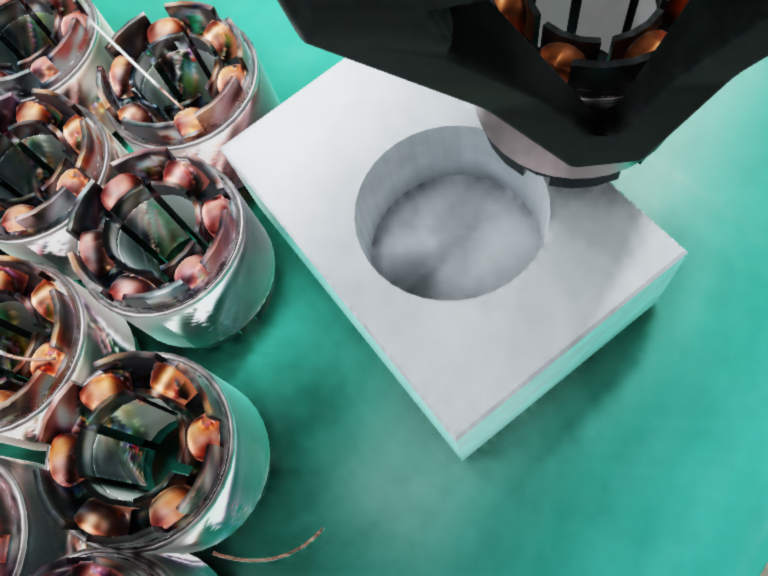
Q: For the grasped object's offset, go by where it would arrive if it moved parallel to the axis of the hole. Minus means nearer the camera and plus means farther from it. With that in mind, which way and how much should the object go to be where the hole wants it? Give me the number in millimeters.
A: -21.3 mm

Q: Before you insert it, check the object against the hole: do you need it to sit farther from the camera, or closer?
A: Closer

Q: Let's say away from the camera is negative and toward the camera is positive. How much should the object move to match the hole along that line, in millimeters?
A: +21.3 mm

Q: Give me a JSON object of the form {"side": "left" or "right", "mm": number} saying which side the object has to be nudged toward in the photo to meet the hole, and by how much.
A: {"side": "left", "mm": 26.9}

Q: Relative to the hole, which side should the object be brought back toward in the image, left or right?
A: Left
